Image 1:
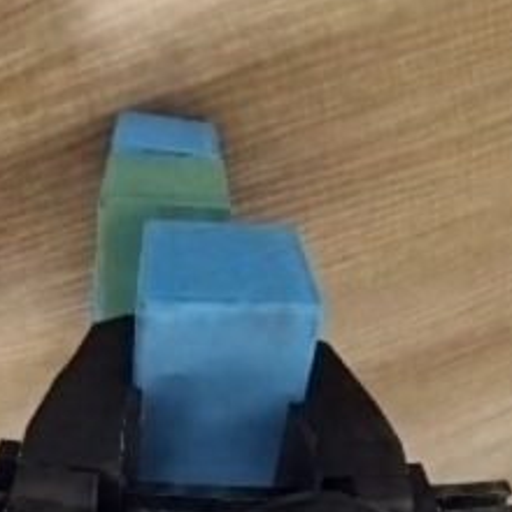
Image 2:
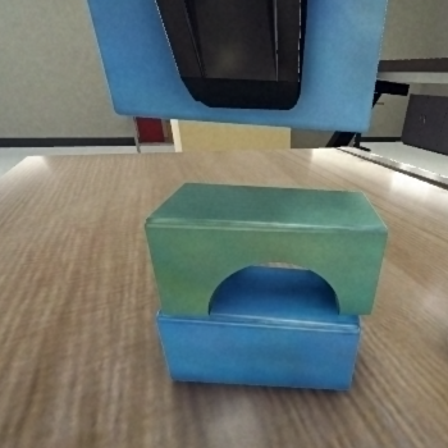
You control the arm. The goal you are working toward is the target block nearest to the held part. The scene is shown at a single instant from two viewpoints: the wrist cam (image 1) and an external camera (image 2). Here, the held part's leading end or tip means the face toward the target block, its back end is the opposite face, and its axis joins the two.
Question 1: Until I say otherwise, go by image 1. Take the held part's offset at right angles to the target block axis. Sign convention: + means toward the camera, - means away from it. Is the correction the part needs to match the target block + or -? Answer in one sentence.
The correction is -.

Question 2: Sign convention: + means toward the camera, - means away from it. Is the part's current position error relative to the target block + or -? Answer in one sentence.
The error is +.

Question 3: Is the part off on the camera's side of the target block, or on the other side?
the camera's side

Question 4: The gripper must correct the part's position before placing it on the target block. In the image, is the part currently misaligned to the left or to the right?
To the right
